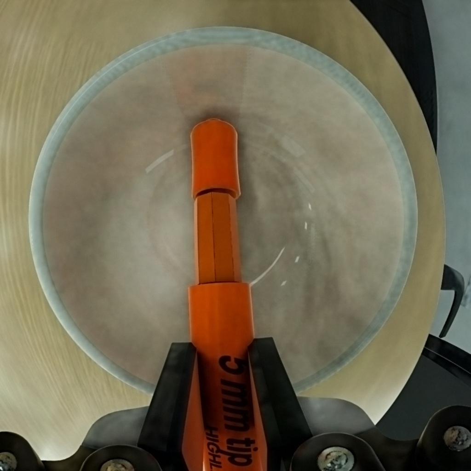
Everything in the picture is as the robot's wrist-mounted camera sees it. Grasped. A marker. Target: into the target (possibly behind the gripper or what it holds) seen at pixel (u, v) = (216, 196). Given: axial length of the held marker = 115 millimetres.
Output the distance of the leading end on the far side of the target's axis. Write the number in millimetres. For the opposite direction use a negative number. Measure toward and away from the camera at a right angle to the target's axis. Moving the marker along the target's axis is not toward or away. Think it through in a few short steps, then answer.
Leading end at [214, 201], target at [216, 196]
Gap along the axis ≈ 5.3 mm
Pushed straight in, it lands at [214, 186]
Its miss has a component of 9.7 px closer to the camera
Scale that way ≈ 1.12 px/mm
Offset = 9.7 / 1.12 = 8.7 mm
=> -8.7
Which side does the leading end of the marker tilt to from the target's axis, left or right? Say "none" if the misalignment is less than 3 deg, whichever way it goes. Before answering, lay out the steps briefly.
Leading end at [214, 201]
50 mm back along its center line: [224, 365]
If it were straight, that would be at [223, 361]
The difference has a component of 0.3 px right
At about 3.42 px/mm, that's 0.3 / 3.42 = 0.1 mm
Its rear end leans asin(0.1 / 50) = 0° that way
=> none
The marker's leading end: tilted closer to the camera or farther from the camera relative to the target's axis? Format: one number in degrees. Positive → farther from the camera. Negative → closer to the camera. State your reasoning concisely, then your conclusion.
Leading end at [214, 201]
50 mm back along its center line: [224, 365]
If it were straight, that would be at [223, 361]
The difference has a component of 5.0 px closer to the camera
At about 0.97 px/mm, that's 5.0 / 0.97 = 5.2 mm
Its rear end leans asin(5.2 / 50) = 6° that way, so its leading end points farther from the camera
=> 6
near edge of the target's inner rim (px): [215, 188]
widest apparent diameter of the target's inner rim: 41 px
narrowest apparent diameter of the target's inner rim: 15 px
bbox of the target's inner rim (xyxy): [195, 188, 236, 203]
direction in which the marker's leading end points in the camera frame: [-0.07, -0.95, 0.31]
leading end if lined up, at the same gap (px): [216, 210]
